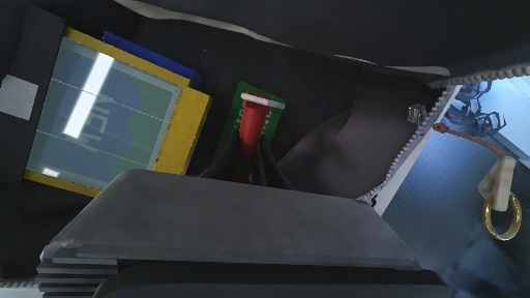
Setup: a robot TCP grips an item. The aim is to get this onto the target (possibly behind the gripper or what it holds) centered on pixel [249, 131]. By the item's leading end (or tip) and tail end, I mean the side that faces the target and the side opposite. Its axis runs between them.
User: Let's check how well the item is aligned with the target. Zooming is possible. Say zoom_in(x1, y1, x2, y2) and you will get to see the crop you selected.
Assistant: zoom_in(140, 30, 340, 230)
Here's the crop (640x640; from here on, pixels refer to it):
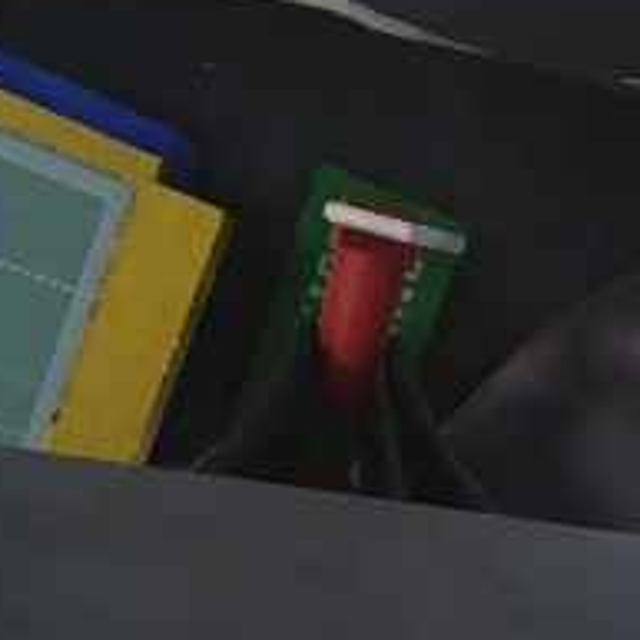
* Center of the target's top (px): (350, 323)
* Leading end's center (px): (342, 355)
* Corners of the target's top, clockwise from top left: (318, 159), (472, 224), (378, 471), (227, 423)
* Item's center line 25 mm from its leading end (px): (350, 380)
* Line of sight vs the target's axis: 6 degrees
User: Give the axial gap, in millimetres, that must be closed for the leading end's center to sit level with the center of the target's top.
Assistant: Hard to tell from nearly end-on: roughly 32 to 55 mm. A side view would help.
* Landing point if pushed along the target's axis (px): (336, 343)
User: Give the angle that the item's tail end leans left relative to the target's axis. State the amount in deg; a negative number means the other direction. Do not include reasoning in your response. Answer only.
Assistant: -2
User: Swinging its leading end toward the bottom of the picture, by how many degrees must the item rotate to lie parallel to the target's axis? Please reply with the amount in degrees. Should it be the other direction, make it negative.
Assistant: 8
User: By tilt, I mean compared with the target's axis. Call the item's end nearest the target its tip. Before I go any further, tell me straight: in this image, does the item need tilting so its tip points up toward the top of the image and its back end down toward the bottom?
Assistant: No
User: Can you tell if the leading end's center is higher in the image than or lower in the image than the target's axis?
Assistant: Lower
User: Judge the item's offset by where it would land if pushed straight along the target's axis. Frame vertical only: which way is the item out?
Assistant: Toward the bottom
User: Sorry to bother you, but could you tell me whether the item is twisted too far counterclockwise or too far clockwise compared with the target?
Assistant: Counterclockwise
